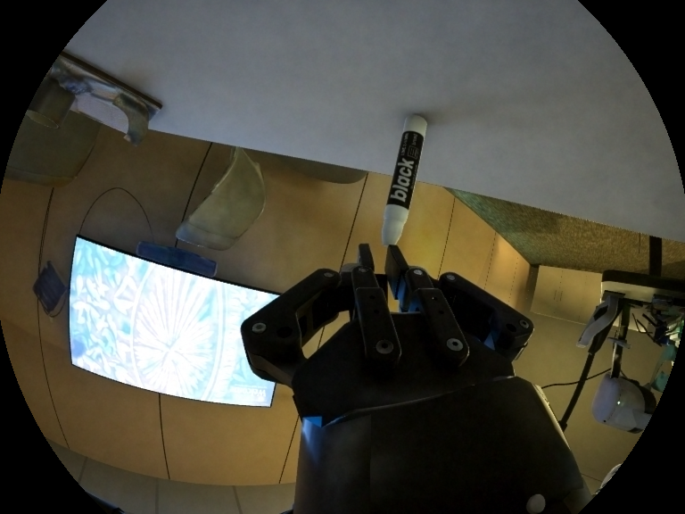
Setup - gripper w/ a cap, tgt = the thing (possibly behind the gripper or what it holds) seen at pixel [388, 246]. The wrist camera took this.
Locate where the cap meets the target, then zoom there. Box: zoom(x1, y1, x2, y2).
zoom(330, 240, 430, 340)
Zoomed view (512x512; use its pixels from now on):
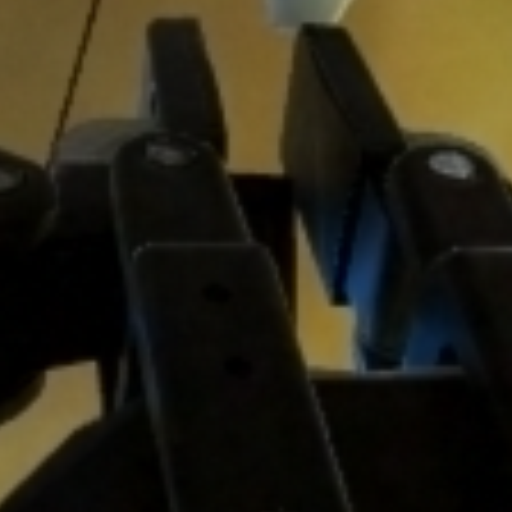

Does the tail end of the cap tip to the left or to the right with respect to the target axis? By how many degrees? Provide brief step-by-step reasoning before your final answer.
Leading end at (239, 173)
10 mm back along its center line: (234, 246)
If it were straight, that would be at (219, 244)
The difference has a component of 15.3 px to the right
At about 7.35 px/mm, that's 15.3 / 7.35 = 2.1 mm
Its tail end leans asin(2.1 / 10) = 12° that way, so its leading end points to the left
So: 12 degrees right
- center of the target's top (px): (297, 33)
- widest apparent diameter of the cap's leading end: 114 px
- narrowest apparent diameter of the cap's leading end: 2 px
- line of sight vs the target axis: 82 degrees
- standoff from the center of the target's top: 20.7 mm
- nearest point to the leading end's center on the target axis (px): (258, 178)
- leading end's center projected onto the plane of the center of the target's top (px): (278, 26)
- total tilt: 12 degrees
